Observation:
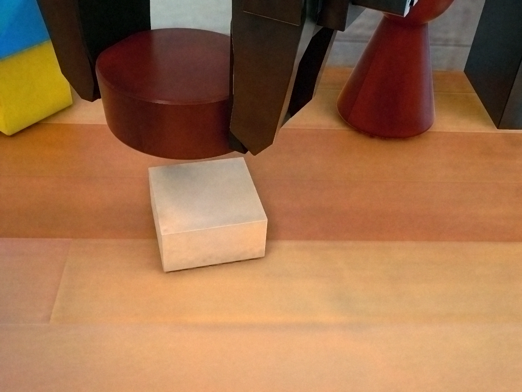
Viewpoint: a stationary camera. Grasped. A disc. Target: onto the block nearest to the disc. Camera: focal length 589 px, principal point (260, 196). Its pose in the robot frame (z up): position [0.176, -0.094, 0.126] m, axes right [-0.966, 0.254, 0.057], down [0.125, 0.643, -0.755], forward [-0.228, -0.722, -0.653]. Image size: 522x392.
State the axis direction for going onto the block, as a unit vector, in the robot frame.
[0.00, 0.00, -1.00]
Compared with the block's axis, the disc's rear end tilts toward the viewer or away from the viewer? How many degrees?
2.2° away
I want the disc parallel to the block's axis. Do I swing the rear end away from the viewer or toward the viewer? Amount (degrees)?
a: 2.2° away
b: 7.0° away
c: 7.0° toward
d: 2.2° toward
d
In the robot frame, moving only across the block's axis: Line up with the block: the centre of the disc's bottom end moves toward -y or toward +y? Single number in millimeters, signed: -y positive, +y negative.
-0.5
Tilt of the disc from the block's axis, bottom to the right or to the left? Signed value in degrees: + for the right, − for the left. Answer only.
-0.8
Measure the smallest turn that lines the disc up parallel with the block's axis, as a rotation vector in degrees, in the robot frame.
[-2, 1, 0]
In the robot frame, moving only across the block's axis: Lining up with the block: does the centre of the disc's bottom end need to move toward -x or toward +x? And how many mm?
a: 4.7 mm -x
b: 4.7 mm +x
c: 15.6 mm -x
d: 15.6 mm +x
a
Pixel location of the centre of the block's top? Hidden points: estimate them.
(205, 192)
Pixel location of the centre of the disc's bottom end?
(186, 117)
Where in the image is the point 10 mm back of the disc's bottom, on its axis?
(186, 82)
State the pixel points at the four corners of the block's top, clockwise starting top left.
(147, 166), (243, 156), (268, 219), (160, 235)
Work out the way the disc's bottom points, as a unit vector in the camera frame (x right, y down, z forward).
[-0.07, 0.78, 0.62]
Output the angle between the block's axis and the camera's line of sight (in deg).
49.4
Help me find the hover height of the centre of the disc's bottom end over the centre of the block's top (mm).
25.7
